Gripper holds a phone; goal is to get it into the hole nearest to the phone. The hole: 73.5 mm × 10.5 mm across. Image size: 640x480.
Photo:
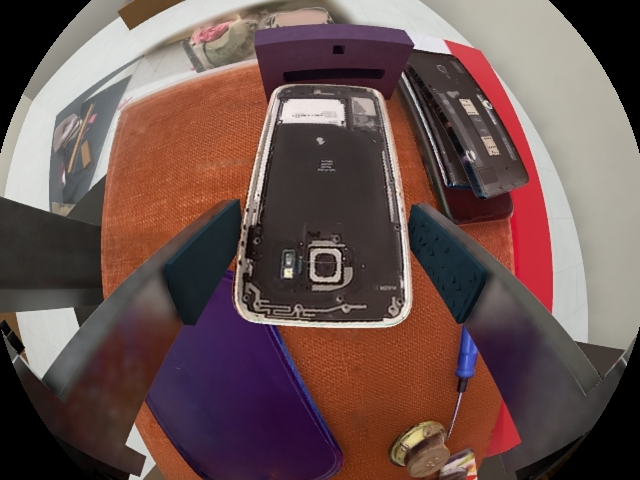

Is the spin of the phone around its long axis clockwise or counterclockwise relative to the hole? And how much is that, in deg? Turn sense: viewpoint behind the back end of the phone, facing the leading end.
1 degree counterclockwise
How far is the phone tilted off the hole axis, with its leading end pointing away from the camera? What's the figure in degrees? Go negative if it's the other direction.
14
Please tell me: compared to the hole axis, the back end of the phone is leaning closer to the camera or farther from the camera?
closer
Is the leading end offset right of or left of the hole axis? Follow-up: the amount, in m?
0.0076 m left
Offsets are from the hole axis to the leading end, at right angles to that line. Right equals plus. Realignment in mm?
7.6 mm
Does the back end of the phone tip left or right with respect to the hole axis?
left
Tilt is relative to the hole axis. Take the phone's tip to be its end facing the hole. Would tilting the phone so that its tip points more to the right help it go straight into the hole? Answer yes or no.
no
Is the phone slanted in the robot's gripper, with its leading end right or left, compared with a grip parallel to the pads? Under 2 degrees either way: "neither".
neither
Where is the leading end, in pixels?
[328, 89]
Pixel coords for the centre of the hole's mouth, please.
[335, 73]
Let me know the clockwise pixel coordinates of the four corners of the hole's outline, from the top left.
[282, 72], [385, 69], [382, 79], [283, 82]
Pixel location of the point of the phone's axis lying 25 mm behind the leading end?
[327, 110]
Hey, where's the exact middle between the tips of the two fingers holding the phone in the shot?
[325, 221]
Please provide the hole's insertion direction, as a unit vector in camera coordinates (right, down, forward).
[-0.14, -0.98, 0.12]
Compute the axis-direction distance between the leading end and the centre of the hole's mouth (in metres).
0.0160
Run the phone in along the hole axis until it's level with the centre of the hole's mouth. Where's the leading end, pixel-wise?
[324, 74]
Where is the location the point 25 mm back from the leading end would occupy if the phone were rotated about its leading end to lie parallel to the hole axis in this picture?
[334, 116]
